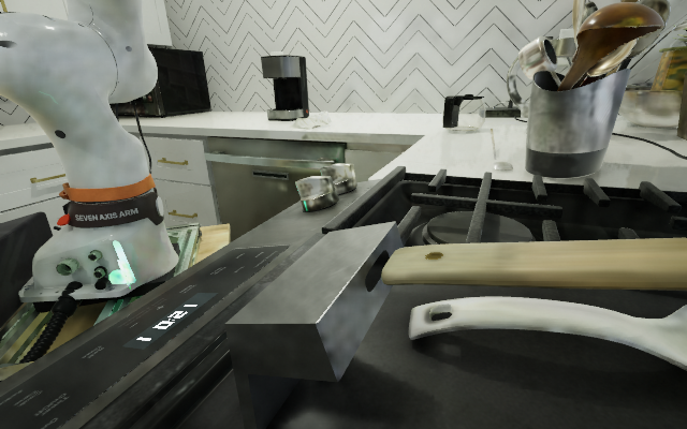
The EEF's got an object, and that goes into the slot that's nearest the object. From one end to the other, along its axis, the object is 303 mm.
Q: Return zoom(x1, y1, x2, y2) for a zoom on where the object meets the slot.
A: zoom(300, 59, 670, 429)
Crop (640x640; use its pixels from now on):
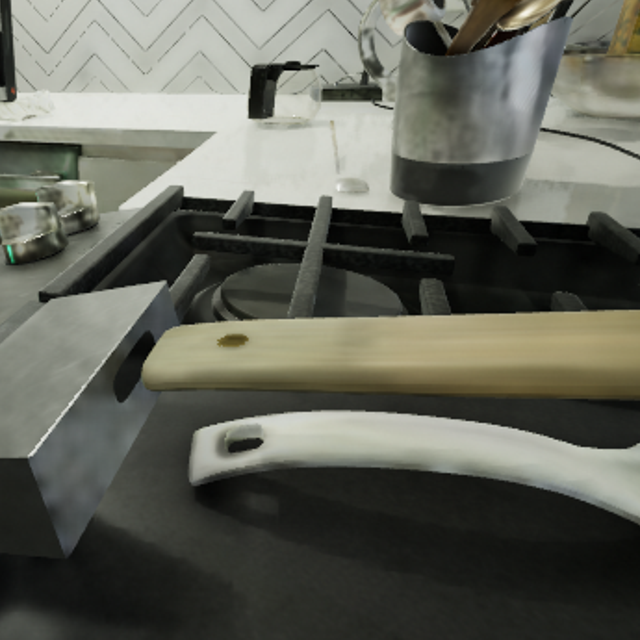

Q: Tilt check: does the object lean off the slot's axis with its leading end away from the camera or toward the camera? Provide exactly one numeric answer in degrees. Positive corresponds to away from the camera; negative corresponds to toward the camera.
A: -1

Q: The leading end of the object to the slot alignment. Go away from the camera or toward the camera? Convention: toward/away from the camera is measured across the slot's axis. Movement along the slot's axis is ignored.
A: away

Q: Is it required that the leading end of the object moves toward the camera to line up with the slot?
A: no

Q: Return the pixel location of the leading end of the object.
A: (157, 356)

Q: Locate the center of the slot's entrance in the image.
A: (136, 363)

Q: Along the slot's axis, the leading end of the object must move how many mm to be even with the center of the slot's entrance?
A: 7.0 mm

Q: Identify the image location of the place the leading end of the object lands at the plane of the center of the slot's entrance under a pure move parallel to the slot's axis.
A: (129, 358)

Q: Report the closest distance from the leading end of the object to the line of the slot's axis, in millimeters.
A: 3.4 mm
